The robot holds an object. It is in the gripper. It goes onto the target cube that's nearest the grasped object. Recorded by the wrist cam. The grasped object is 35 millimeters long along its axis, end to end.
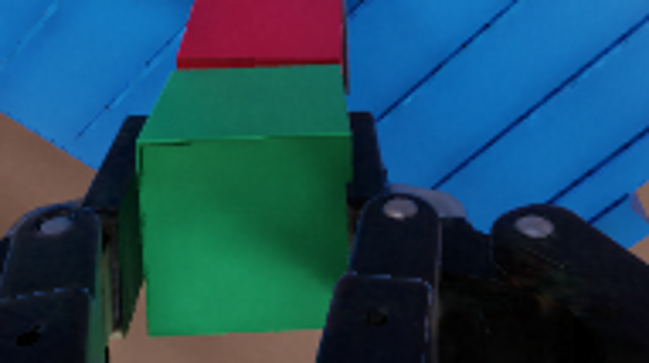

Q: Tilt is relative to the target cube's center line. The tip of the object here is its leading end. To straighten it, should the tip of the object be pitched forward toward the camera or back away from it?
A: The tip should be pitched forward toward the camera.
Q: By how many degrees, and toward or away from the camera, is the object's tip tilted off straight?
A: 17 degrees, away from the camera.
